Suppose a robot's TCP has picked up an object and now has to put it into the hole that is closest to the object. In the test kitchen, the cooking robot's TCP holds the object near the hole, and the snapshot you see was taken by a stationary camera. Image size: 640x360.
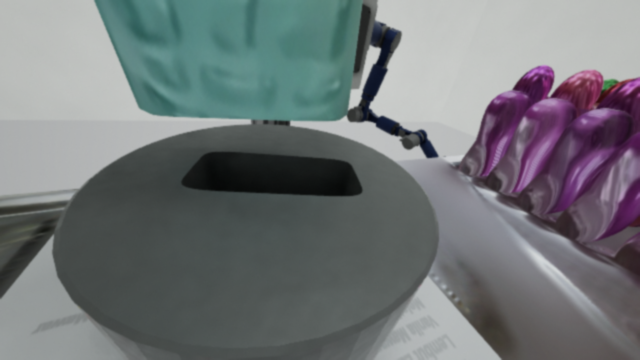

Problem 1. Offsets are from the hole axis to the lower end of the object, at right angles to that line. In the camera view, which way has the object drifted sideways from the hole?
To the left
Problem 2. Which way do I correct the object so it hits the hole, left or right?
right
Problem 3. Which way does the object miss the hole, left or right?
left
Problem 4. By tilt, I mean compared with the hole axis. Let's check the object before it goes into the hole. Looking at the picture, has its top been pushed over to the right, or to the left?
Left
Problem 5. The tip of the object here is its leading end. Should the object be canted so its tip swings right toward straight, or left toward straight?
Left
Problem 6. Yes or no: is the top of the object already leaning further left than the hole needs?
yes
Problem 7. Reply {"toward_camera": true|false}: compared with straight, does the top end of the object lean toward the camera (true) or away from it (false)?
{"toward_camera": true}
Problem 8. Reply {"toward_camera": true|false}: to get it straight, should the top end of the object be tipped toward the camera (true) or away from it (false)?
{"toward_camera": false}
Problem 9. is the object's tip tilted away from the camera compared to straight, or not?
yes
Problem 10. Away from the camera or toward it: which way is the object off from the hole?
away
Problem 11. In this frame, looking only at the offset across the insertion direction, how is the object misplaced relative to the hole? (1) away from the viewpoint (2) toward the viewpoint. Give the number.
1
